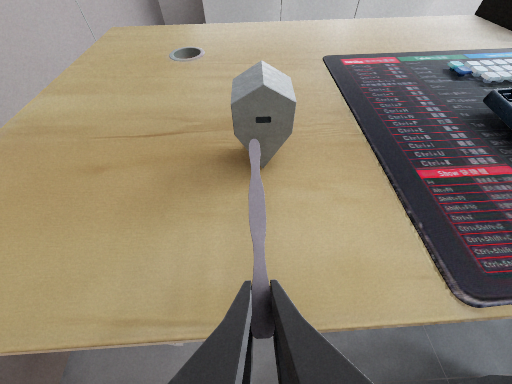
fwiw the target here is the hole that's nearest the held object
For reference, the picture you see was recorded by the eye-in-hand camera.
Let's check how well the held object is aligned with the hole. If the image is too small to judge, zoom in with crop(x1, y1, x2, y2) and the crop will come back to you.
crop(210, 80, 310, 180)
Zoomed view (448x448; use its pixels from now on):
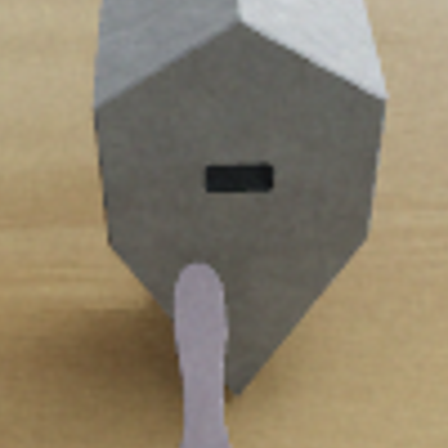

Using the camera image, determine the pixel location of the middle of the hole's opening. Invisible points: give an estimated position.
x=239, y=178

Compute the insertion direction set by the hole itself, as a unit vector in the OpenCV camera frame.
[-0.02, -0.79, 0.61]

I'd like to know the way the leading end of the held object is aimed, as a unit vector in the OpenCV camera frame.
[-0.04, -0.80, 0.60]

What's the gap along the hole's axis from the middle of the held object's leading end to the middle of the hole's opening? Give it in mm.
28.8 mm

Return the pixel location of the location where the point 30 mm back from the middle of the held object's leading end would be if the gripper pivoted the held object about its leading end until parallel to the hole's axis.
x=200, y=400

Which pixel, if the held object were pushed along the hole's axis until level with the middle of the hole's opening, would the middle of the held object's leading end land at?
x=194, y=159

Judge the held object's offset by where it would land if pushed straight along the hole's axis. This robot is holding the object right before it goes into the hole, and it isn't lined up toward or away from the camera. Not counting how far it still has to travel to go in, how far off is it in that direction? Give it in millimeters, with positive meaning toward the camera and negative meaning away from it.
+4.4 mm

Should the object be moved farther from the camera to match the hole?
Yes

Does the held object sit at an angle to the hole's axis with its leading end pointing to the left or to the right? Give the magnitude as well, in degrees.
left, 1°

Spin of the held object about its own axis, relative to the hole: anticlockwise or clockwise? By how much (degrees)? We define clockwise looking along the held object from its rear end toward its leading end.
Can't tell exactly from this view: probably between 19° clockwise and 9° anticlockwise. I'd look again from closer, or from another side.

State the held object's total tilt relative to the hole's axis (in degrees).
1°
